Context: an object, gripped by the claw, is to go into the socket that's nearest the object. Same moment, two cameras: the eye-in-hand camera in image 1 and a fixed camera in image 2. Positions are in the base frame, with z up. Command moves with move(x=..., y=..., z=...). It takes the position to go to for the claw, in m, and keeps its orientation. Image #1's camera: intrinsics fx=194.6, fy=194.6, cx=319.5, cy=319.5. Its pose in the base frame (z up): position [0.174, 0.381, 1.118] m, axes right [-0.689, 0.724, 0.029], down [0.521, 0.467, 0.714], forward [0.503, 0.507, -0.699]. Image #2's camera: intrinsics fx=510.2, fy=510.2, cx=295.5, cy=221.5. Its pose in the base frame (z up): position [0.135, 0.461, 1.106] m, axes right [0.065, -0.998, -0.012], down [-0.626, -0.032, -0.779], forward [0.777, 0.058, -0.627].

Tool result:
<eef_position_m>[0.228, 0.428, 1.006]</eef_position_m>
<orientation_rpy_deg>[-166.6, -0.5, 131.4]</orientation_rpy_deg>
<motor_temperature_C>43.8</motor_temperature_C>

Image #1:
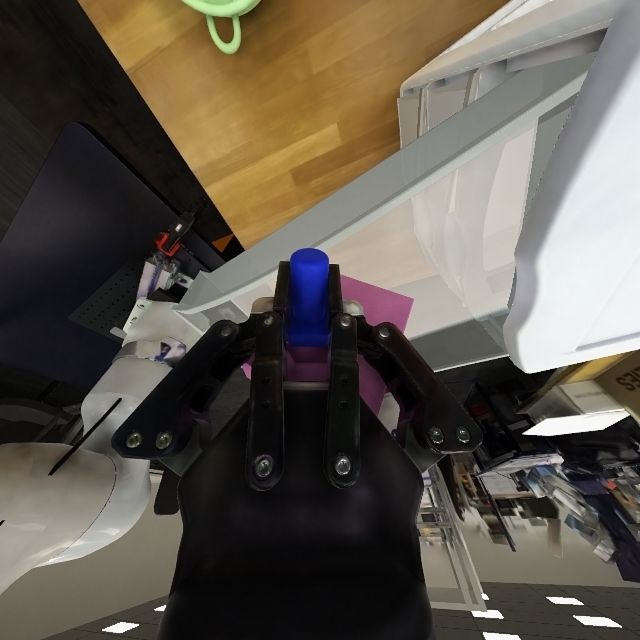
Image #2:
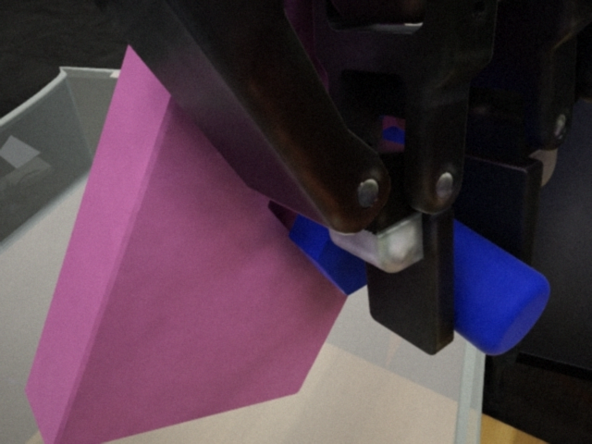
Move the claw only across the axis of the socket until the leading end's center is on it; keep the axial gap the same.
move(x=0.225, y=0.431, z=1.017)
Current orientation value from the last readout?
[-166.6, -0.5, 131.4]
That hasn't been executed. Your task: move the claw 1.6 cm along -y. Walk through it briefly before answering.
Now at [0.228, 0.428, 1.006]
Move by [0.000, -0.016, 0.000]
x: 0.228 + 0.000 = 0.228
y: 0.428 - 0.016 = 0.412
z: 1.006 + 0.000 = 1.006
Answer: move(x=0.228, y=0.412, z=1.006)
